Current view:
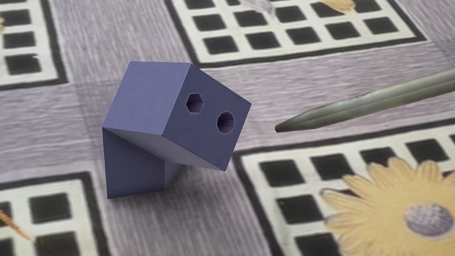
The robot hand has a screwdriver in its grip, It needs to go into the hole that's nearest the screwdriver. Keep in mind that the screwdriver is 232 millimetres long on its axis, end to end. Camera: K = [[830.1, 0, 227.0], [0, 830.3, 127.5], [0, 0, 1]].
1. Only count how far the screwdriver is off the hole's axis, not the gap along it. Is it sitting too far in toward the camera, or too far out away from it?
Too far in toward the camera
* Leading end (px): (277, 129)
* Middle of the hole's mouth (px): (225, 122)
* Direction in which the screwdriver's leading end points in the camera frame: [-0.71, 0.21, 0.67]
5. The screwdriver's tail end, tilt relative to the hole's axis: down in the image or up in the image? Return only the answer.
Up
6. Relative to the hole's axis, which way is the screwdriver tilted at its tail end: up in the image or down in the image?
Up
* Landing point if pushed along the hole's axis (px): (220, 122)
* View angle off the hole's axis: 41.0 degrees
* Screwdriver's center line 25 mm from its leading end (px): (342, 110)
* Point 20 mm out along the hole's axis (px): (267, 127)
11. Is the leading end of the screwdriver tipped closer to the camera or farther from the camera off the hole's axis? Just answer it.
Closer
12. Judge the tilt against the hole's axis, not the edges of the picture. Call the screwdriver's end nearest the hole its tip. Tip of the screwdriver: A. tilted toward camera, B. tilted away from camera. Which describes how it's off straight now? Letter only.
A
